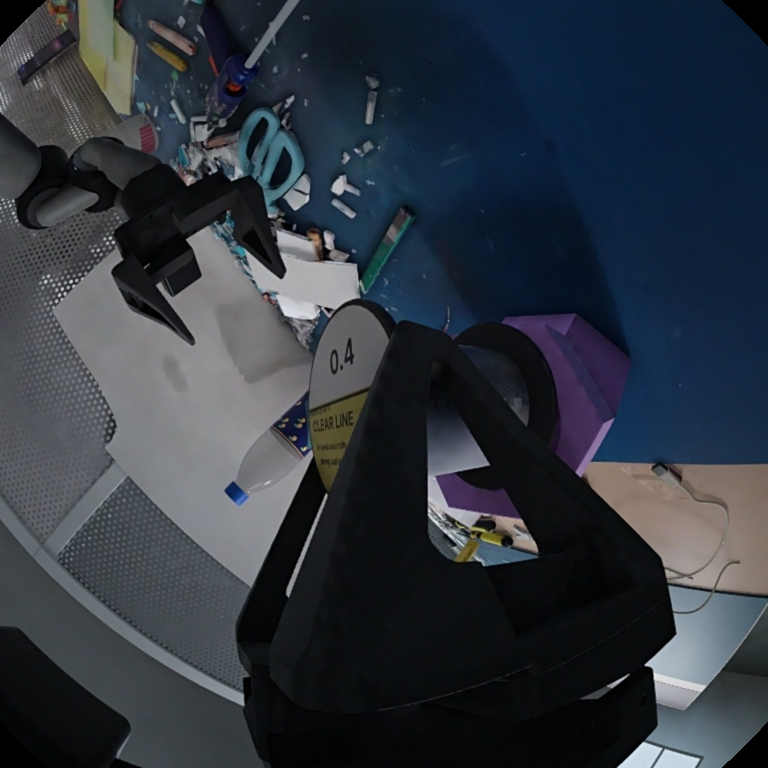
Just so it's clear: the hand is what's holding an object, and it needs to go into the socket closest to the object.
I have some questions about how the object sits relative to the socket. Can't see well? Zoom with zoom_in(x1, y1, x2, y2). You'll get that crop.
zoom_in(260, 80, 720, 540)
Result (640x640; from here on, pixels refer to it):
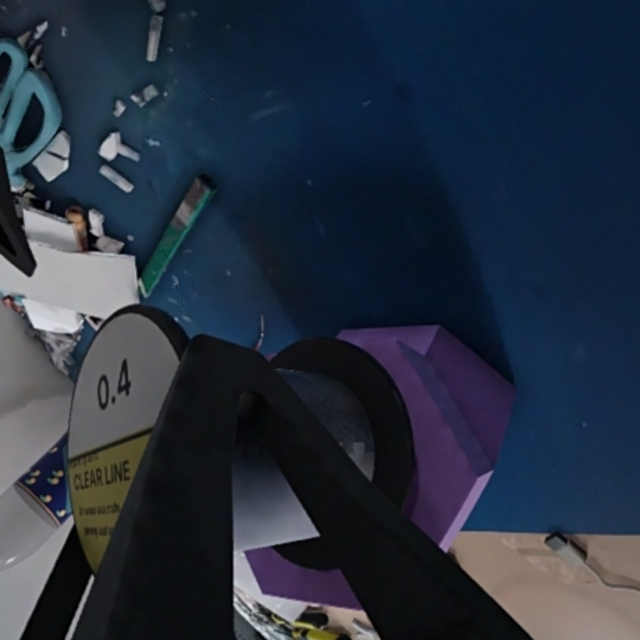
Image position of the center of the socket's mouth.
(325, 477)
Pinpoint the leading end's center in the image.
(316, 454)
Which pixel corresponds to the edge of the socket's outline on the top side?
(315, 381)
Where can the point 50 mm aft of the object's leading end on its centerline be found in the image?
(169, 459)
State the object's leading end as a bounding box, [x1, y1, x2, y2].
[243, 338, 415, 569]
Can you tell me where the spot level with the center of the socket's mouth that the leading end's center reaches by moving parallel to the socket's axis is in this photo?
(363, 452)
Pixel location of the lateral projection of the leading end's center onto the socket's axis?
(271, 485)
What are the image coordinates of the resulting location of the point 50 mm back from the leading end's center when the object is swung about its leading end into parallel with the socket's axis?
(207, 458)
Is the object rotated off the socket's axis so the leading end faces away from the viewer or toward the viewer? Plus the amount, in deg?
toward, 15°
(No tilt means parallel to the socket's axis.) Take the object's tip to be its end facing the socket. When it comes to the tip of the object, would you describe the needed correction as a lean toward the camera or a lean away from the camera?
Away
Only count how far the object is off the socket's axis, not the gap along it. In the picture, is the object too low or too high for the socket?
It's too high in the picture.
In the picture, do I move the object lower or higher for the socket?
Move it lower in the picture.
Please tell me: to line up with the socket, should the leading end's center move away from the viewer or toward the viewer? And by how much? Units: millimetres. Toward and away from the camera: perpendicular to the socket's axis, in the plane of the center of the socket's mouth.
away, 16 mm
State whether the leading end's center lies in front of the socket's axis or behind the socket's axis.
in front
